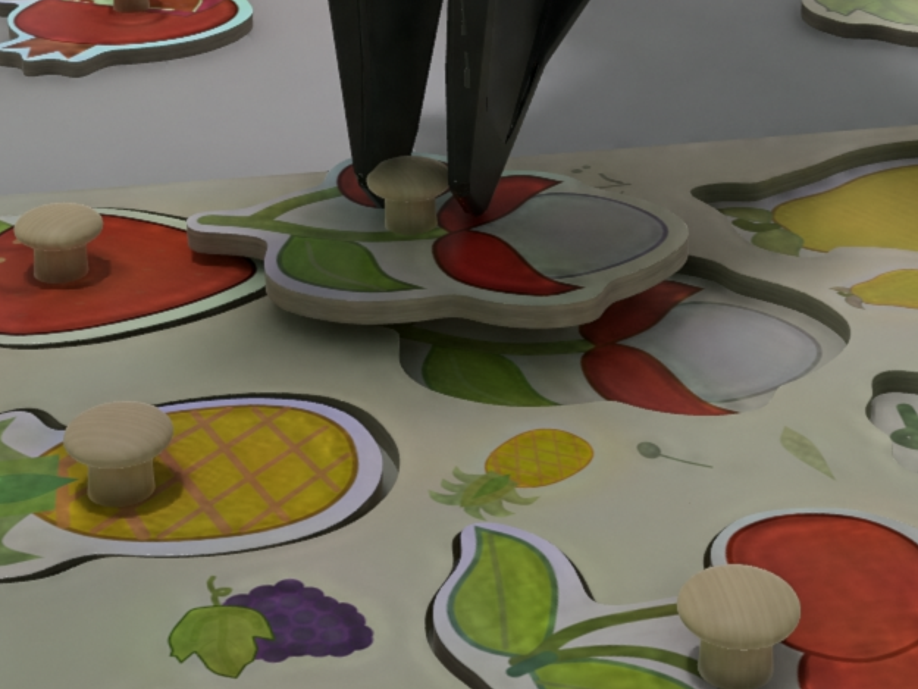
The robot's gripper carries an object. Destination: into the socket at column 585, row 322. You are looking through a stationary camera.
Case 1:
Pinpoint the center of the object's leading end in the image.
(438, 250)
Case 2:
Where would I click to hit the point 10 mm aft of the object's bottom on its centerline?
(436, 190)
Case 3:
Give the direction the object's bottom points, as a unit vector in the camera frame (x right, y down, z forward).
[0.00, 0.95, 0.30]
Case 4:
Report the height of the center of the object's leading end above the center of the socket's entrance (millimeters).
4.3 mm
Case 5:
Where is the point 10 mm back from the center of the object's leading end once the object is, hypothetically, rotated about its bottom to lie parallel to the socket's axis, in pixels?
(437, 190)
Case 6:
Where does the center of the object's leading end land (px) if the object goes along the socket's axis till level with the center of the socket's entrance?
(438, 275)
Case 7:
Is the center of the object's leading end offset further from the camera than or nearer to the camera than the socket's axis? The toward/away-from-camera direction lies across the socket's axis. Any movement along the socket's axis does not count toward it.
Further
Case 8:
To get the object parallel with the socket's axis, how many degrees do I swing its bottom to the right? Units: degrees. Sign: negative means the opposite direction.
-1
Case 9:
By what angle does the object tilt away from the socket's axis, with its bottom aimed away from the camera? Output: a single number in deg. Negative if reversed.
0
